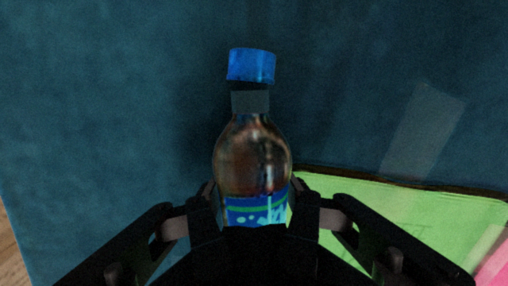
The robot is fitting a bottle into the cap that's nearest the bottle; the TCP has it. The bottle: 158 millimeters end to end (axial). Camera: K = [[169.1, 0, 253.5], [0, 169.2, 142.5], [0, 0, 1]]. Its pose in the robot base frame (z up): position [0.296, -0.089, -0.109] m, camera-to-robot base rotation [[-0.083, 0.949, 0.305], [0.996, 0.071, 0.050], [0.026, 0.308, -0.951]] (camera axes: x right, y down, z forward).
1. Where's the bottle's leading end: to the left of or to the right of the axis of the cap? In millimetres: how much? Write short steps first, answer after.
Leading end at (249, 90), cap at (250, 82)
Gap along the axis ≈ 5.3 mm
Pushed straight in, it lands at (250, 82)
Its miss has a component of 0.0 px to the right
Scale that way ≈ 1.51 px/mm
Offset = 0.0 / 1.51 = 0.0 mm
So: 0.0 mm
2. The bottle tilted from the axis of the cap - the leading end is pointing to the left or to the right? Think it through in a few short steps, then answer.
Leading end at (249, 90)
50 mm back along its center line: (252, 159)
If it were straight, that would be at (243, 158)
The difference has a component of 8.4 px to the right
At about 1.31 px/mm, that's 8.4 / 1.31 = 6.4 mm
Its rear end leans asin(6.4 / 50) = 7° that way, so its leading end points to the left
So: Left
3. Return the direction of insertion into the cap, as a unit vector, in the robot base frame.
[-1.00, 0.01, 0.01]
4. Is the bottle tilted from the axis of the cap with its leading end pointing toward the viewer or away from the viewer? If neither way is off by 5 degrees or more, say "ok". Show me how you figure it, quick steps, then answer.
If it were straight, the bottle would be seen about 91° from end-on
It's seen about 90° from end-on
Its rear end leans 91 - 90 = 1° toward the viewer, so its leading end points away from the viewer
So: ok
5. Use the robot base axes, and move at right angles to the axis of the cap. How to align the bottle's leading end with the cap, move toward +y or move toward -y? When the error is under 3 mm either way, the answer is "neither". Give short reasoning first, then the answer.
Move to the right ≈ 0.0 mm, along [0.01, 1.00, 0.00]
Move away from the viewer ≈ -0.4 mm, along [-0.01, 0.00, -1.00]
y: 0.0 × 1.0 + -0.4 × 0.0 = 0.0 mm
So: neither
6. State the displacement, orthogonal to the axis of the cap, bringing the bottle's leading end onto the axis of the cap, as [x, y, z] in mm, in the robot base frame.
[0.0, 0.0, 0.4]
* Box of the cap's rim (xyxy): [229, 79, 270, 84]
